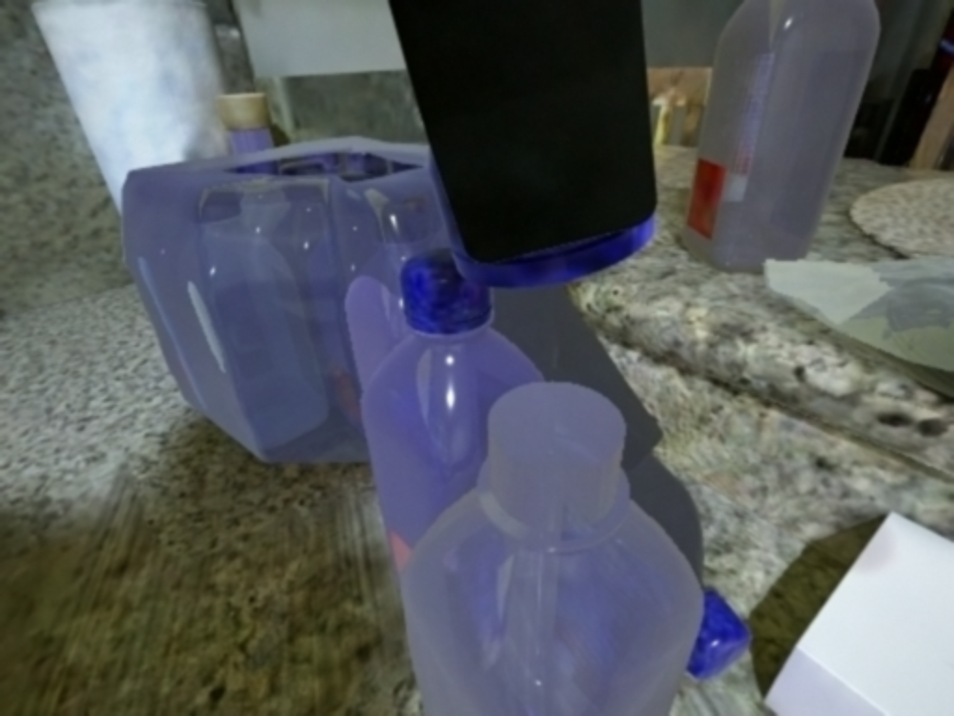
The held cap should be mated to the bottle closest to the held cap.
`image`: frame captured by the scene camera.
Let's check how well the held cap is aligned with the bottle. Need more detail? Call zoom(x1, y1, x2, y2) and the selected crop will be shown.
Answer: zoom(300, 50, 770, 520)
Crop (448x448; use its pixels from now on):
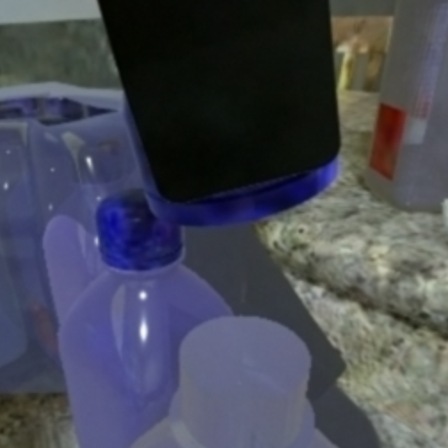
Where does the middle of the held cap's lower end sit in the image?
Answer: (239, 181)
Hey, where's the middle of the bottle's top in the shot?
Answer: (243, 352)
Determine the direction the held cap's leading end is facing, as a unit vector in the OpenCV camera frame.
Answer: [0.26, 0.81, 0.52]
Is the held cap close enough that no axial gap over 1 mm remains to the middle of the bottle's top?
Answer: no
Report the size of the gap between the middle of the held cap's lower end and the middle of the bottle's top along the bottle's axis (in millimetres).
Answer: 34.5
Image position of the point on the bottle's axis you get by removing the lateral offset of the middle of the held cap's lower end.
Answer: (253, 184)
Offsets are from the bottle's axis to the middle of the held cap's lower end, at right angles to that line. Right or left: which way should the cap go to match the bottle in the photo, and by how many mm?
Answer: Right, 2.1 mm
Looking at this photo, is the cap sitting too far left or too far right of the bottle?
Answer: It's sitting too far left.
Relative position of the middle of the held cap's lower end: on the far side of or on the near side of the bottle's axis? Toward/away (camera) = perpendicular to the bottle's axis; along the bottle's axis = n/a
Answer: far side
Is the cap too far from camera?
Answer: Yes
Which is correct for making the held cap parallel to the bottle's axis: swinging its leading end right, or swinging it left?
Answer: left
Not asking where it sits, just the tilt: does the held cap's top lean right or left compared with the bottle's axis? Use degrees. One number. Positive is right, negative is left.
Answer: -12
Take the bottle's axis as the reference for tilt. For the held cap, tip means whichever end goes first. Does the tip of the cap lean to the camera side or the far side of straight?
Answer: It leans to the far side, by 3°.
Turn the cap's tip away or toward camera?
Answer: toward
